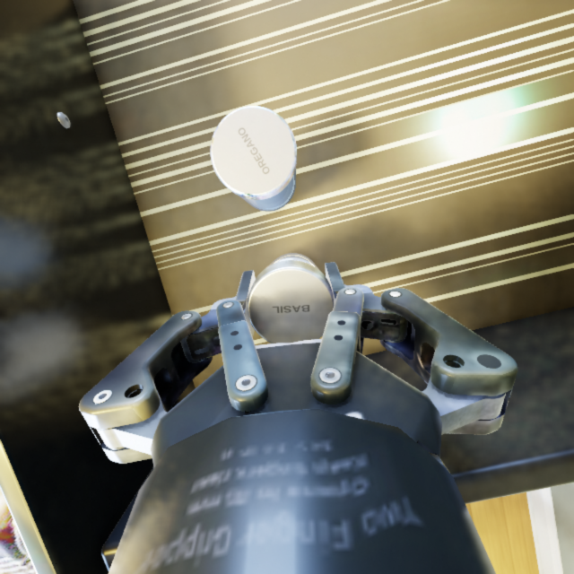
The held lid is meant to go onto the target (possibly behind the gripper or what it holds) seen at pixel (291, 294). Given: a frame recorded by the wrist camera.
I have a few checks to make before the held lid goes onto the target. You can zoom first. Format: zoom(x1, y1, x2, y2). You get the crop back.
zoom(230, 220, 360, 350)
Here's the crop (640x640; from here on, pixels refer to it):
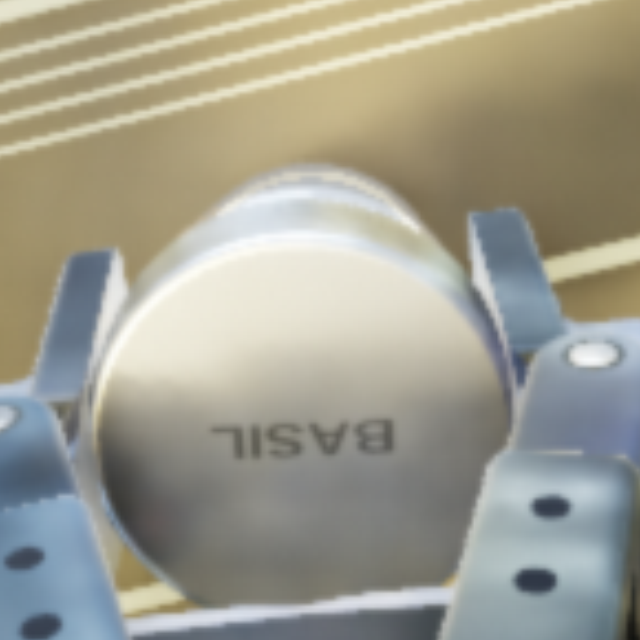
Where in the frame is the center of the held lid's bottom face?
(304, 392)
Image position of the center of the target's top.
(305, 370)
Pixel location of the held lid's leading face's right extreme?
(507, 393)
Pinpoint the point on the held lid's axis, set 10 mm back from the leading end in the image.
(302, 429)
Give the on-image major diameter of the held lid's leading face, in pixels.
406
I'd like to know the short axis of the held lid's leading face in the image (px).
373
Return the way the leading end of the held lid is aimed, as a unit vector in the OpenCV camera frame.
[0.03, -0.35, 0.94]
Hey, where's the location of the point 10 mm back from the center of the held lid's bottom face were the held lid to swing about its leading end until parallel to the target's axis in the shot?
(302, 410)
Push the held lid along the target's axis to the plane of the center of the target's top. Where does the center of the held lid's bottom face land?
(305, 370)
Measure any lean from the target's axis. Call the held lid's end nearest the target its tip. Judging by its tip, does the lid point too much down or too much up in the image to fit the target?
up
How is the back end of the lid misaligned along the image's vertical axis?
Tilted down
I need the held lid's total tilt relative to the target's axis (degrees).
12.0
